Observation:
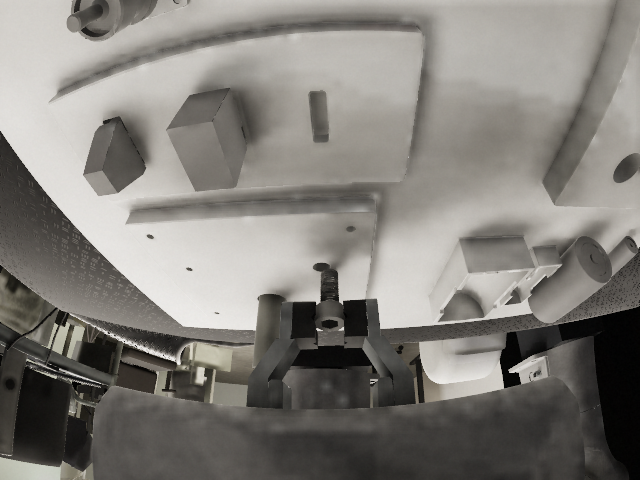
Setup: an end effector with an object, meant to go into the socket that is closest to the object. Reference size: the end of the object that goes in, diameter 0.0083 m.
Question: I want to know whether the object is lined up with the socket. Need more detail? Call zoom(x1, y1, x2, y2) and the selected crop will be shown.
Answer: zoom(270, 240, 380, 350)
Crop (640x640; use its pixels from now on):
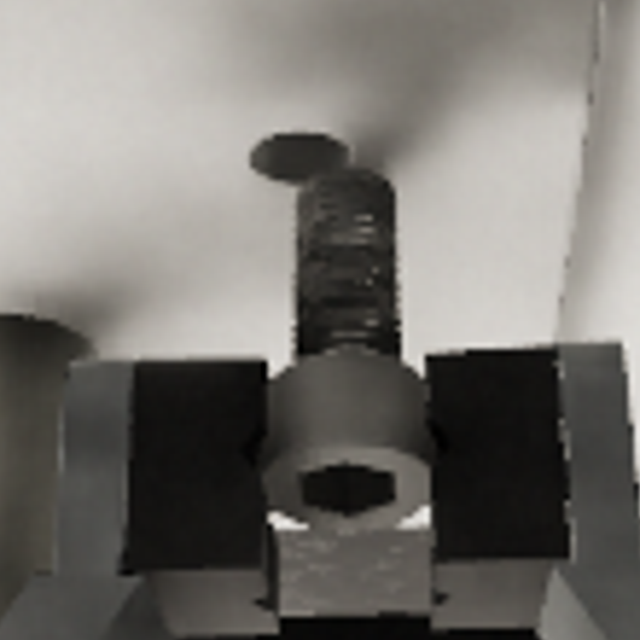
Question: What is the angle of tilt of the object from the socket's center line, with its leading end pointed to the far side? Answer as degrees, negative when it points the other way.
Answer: 12
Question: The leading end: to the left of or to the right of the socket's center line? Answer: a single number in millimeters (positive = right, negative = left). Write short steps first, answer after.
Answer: Leading end at (345, 195), socket at (300, 159)
Gap along the axis ≈ 2.4 mm
Pushed straight in, it lands at (345, 170)
Its miss has a component of 44.4 px right
Scale that way ≈ 12.19 px/mm
Offset = 44.4 / 12.19 = 3.6 mm
Answer: 3.6
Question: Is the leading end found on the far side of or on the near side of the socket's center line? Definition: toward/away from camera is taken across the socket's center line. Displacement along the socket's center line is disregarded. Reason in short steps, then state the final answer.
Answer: Leading end at (345, 195), socket at (300, 159)
Gap along the axis ≈ 2.4 mm
Pushed straight in, it lands at (345, 170)
Its miss has a component of 11.0 px to the far side
Scale that way ≈ 6.1 px/mm
Offset = 11.0 / 6.1 = 1.8 mm
Answer: Far side
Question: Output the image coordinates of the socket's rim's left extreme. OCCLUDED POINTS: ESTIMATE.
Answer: (249, 159)
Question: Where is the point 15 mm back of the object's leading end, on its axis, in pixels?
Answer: (346, 342)
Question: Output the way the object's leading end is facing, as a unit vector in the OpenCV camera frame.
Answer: [0.01, -0.67, 0.74]
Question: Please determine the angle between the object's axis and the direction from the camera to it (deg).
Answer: 49
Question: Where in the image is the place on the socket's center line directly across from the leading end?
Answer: (300, 184)
